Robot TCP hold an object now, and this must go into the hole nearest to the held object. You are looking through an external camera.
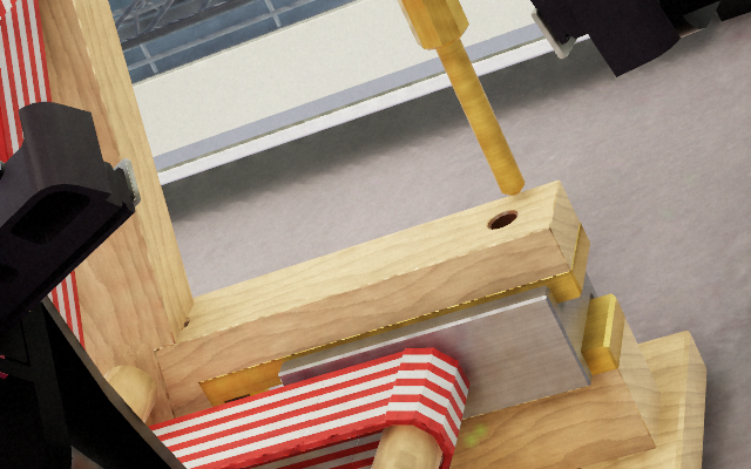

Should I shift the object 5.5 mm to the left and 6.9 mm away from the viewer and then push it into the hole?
Not yet. That move goes the wrong way. Tilt the object's rear end 3° away from the viewer, pivoting on its lower end. Move the object 5.5 mm to the left and 6.9 mm toward the viewer. Then slide it straight in.
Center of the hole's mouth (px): (502, 219)
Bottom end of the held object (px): (515, 191)
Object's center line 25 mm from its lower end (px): (474, 101)
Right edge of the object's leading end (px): (527, 185)
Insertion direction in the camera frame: [0.43, 0.81, 0.40]
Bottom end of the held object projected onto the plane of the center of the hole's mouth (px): (518, 197)
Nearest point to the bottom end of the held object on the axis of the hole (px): (499, 213)
